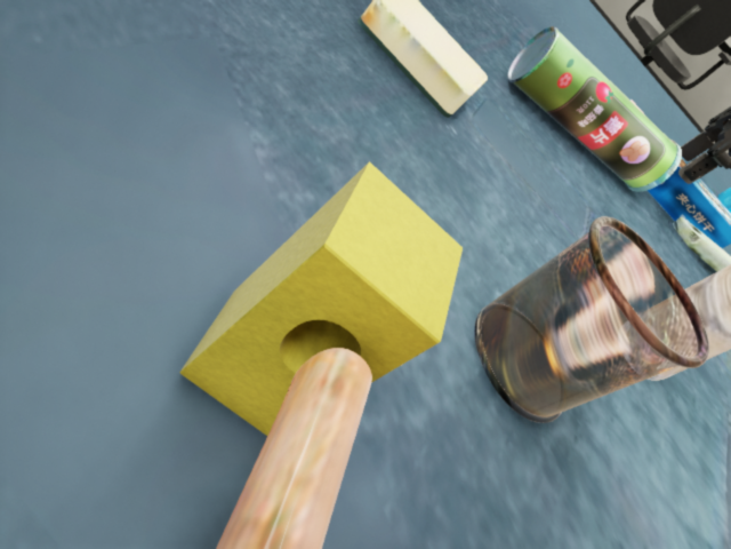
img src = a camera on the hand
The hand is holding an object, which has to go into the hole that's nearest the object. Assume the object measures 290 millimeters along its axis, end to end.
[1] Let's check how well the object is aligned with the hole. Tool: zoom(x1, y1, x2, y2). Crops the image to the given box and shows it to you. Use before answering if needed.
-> zoom(200, 149, 600, 549)
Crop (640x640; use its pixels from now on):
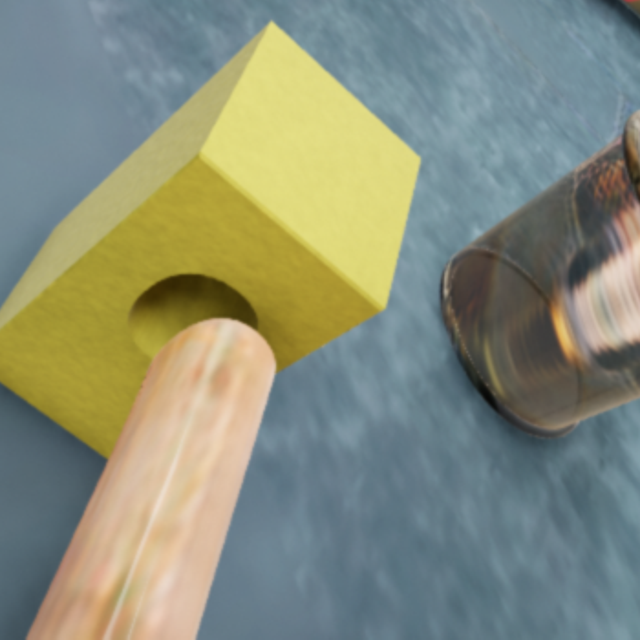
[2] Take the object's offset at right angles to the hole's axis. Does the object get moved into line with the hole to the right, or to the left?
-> left
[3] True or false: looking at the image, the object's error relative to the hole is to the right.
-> True
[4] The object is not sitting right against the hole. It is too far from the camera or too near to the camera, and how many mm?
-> Too near to the camera, by 5.5 mm.
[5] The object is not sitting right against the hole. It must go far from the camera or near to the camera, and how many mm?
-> Far from the camera, by 5.5 mm.
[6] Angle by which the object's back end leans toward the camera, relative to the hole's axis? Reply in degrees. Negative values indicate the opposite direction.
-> 13
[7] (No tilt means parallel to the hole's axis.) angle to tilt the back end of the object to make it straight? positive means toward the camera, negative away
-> -13°
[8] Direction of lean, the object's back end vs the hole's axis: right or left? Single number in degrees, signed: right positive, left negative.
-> 1
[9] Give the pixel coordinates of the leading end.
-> (211, 369)
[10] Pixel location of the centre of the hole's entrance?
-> (191, 325)
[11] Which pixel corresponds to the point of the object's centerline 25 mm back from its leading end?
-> (179, 456)
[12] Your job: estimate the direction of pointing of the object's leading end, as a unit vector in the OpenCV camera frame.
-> [0.17, -0.45, 0.88]
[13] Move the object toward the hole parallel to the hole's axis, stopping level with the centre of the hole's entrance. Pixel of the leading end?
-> (230, 323)
